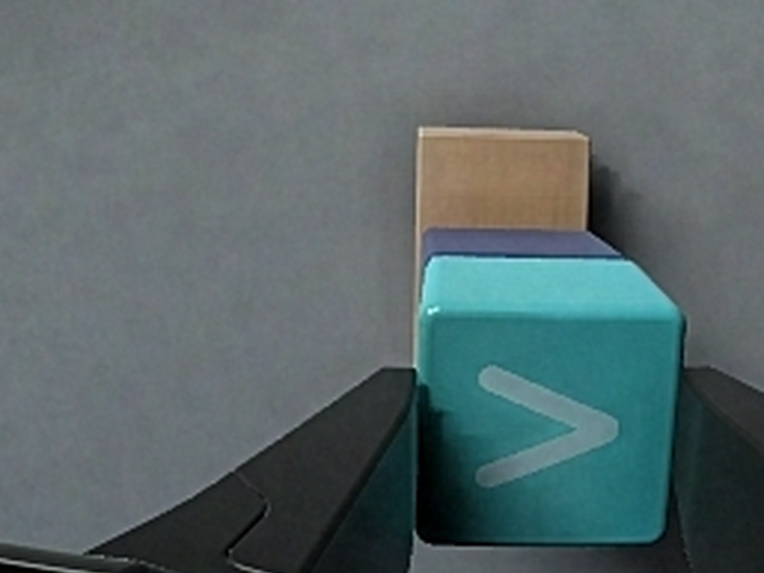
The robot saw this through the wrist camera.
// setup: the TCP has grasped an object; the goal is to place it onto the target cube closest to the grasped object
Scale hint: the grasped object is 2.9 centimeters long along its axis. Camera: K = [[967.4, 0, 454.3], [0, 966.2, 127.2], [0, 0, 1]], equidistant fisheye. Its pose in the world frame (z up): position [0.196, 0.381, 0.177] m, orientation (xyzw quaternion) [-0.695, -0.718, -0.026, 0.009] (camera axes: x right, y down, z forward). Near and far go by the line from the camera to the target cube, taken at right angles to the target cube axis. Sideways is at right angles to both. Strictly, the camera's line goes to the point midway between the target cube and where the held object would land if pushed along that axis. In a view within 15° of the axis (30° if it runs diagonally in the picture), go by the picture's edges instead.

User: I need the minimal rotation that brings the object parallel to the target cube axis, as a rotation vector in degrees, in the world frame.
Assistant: [-3, -1, 0]

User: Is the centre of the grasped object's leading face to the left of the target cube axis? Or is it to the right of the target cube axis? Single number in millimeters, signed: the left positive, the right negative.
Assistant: -0.2

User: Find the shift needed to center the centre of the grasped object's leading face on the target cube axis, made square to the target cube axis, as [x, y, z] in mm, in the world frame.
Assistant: [0.3, -0.1, 0.0]

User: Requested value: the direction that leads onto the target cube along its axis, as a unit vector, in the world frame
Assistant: [0.00, 0.00, -1.00]

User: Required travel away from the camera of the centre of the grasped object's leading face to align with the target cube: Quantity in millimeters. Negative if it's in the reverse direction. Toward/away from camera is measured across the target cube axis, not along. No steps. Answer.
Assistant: 0.3

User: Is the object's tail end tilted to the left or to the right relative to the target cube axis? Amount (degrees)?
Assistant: left, 3 degrees

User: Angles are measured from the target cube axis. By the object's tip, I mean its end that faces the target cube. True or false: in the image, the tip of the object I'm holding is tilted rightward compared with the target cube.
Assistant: True

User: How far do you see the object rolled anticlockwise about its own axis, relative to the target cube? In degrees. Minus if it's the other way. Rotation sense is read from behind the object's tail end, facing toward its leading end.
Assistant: 0

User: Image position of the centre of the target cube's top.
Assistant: (526, 356)

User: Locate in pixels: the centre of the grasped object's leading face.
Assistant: (529, 359)

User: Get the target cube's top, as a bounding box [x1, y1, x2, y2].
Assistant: [419, 252, 633, 451]

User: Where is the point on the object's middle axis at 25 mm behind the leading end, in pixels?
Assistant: (546, 421)

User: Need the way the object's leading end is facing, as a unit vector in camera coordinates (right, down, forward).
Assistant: [0.00, -0.05, 1.00]

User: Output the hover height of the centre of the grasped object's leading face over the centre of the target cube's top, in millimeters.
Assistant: 3.0 mm

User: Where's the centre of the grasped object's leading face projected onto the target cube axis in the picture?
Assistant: (528, 361)

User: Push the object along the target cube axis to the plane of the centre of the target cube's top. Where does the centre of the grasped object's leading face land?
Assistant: (526, 353)
